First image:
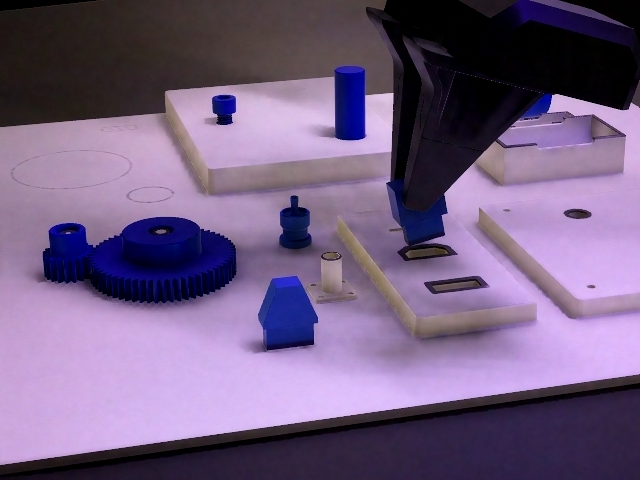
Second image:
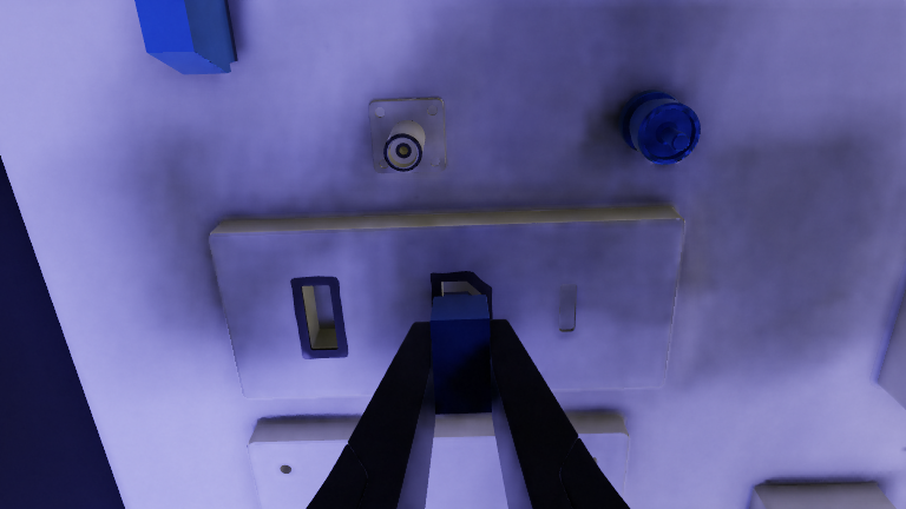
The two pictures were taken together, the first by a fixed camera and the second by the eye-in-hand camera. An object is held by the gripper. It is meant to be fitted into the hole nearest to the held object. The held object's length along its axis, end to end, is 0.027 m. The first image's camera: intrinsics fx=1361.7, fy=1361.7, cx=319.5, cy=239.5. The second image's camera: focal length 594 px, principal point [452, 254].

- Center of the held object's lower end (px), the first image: [424, 237]
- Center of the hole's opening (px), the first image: [425, 251]
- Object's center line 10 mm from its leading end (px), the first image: [420, 216]
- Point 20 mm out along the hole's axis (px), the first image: [426, 207]
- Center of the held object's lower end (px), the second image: [461, 323]
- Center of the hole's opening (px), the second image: [462, 313]
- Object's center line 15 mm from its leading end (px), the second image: [461, 345]
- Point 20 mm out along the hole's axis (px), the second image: [462, 356]
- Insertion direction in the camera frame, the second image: [0.01, -0.41, 0.91]
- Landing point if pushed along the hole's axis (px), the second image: [461, 310]
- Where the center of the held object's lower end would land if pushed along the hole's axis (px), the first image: [424, 251]
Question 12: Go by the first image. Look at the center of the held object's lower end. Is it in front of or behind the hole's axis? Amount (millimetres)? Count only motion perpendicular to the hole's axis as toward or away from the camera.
0 mm
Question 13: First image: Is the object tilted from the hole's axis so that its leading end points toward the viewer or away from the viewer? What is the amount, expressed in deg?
3° away
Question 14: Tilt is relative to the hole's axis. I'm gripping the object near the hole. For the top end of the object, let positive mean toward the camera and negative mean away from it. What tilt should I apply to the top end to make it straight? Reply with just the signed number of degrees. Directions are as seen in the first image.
-3
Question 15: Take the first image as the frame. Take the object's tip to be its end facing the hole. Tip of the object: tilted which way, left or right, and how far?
10° to the right
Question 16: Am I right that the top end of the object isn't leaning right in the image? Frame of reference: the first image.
Yes
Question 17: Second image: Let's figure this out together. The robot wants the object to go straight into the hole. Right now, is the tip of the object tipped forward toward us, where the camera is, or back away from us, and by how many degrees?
Back away from us, 11 degrees.
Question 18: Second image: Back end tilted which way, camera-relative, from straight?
Toward the camera.
